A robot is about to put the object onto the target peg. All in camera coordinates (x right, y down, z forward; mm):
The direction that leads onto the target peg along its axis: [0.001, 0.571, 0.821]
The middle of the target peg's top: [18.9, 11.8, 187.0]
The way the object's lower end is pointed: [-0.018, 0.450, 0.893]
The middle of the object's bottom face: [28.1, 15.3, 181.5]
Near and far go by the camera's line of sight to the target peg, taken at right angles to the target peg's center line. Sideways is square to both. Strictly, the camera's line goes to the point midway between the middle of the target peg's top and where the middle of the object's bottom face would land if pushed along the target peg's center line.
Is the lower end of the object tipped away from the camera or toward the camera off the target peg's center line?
away
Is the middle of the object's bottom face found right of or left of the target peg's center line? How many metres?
right, 0.010 m
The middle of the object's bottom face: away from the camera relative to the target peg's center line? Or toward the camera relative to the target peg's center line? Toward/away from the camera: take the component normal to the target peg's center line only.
toward
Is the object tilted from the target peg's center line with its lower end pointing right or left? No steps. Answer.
left
